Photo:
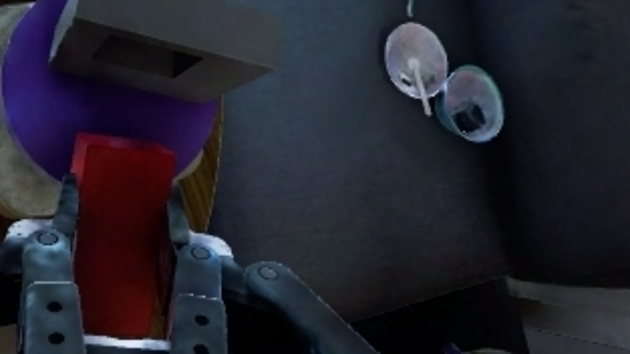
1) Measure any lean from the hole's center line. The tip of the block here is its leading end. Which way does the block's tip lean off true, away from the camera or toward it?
Toward

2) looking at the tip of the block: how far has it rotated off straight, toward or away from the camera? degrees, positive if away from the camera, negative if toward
-16°

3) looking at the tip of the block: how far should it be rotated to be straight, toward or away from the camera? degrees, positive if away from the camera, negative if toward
+16°

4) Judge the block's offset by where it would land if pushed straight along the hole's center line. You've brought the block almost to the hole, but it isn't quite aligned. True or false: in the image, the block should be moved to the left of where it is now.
False

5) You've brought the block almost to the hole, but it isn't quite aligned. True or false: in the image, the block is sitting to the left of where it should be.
True

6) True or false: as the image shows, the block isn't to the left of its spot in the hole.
False
